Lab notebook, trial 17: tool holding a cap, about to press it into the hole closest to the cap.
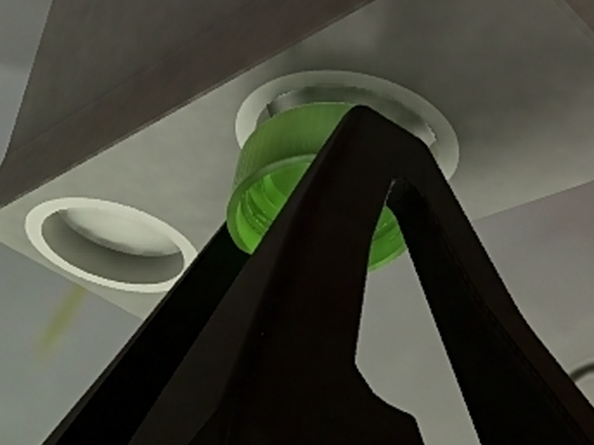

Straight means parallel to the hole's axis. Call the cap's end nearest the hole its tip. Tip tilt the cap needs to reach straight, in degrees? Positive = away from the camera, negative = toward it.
-9°

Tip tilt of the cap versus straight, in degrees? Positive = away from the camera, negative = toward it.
+9°

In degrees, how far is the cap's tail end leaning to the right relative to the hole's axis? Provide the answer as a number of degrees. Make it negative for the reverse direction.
8

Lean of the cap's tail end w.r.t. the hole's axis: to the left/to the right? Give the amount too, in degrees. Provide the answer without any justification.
right, 8 degrees

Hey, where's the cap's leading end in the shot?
[328, 162]

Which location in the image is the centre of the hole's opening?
[345, 145]

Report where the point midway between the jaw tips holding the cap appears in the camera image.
[325, 178]

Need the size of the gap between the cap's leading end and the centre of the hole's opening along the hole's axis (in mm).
4.0 mm

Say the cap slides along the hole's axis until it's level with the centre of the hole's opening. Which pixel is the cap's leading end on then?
[333, 143]
